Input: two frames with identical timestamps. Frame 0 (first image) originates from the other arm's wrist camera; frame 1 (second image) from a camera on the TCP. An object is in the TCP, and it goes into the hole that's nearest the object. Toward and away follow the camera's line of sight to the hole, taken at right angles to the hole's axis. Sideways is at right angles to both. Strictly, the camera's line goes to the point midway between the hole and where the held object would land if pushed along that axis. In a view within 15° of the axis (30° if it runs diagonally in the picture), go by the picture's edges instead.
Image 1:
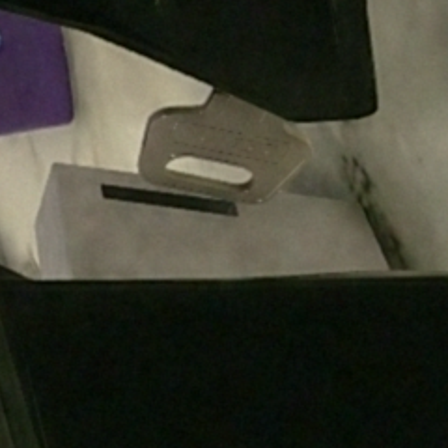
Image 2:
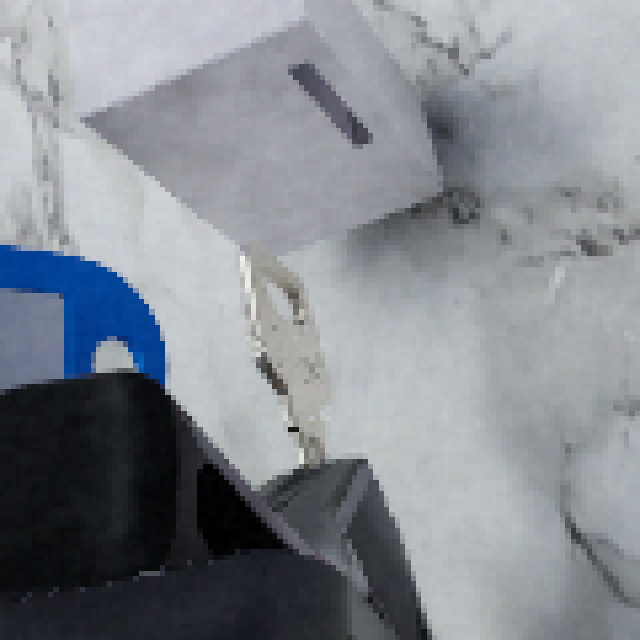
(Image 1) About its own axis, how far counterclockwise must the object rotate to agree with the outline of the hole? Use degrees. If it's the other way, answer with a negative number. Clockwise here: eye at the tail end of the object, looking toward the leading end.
3
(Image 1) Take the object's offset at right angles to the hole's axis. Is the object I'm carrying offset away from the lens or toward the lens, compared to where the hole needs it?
It's offset toward the lens.
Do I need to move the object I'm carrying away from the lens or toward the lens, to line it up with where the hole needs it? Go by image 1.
I need to move it away from the lens.
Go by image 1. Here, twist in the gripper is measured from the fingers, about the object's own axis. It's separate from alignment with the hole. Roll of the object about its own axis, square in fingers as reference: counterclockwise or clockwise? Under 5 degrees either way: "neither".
neither
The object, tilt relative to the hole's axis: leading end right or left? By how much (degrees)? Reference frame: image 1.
Left, 4 degrees
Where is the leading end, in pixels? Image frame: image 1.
(197, 190)
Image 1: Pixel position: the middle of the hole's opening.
(168, 199)
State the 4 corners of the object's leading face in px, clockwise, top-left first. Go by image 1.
(135, 172), (257, 198), (260, 208), (137, 181)
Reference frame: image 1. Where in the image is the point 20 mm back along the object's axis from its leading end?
(238, 121)
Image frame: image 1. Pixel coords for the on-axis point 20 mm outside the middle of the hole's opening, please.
(194, 138)
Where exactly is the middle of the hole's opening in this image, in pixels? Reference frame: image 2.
(333, 106)
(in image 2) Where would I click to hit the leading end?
(270, 260)
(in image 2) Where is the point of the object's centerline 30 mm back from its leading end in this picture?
(313, 462)
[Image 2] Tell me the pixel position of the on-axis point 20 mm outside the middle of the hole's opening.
(361, 220)
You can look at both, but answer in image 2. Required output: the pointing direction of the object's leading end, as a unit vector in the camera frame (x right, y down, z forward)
[-0.20, -0.82, 0.53]
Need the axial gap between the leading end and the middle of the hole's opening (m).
0.023 m
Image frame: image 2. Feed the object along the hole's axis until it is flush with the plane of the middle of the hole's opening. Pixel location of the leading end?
(245, 130)
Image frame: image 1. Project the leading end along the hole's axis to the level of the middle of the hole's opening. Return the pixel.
(166, 259)
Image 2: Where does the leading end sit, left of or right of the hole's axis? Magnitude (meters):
Left, 0.014 m
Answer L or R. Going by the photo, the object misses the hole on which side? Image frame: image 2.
L
